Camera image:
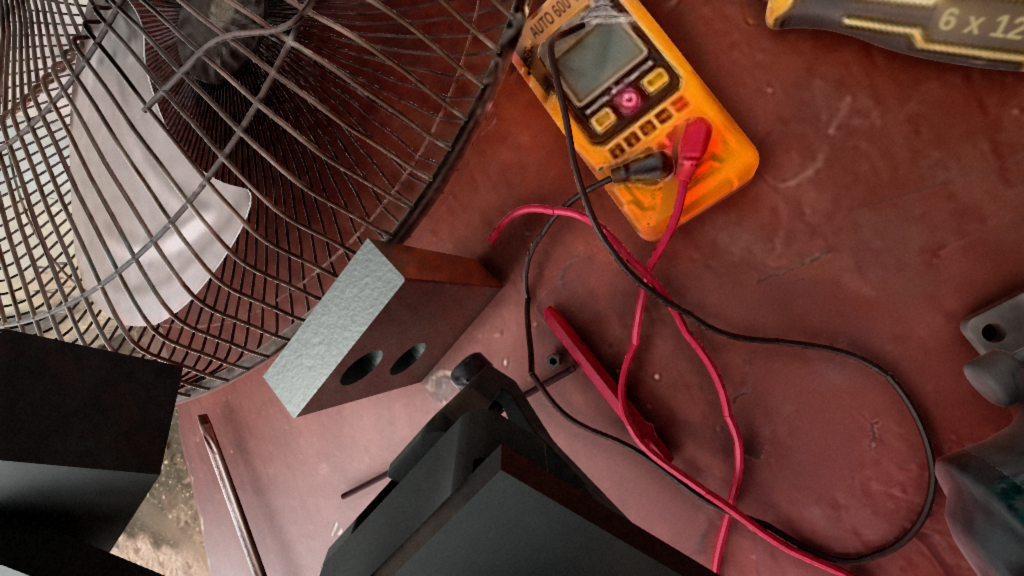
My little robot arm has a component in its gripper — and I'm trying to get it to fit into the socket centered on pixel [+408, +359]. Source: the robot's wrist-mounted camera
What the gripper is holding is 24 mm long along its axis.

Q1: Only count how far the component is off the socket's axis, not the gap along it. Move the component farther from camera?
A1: Yes
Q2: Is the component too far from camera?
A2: No
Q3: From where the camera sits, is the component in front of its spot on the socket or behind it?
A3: in front
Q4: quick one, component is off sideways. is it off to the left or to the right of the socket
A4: to the right
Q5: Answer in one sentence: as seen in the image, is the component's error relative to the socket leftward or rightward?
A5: Its error is rightward.
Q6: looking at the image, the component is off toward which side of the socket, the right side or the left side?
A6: the right side
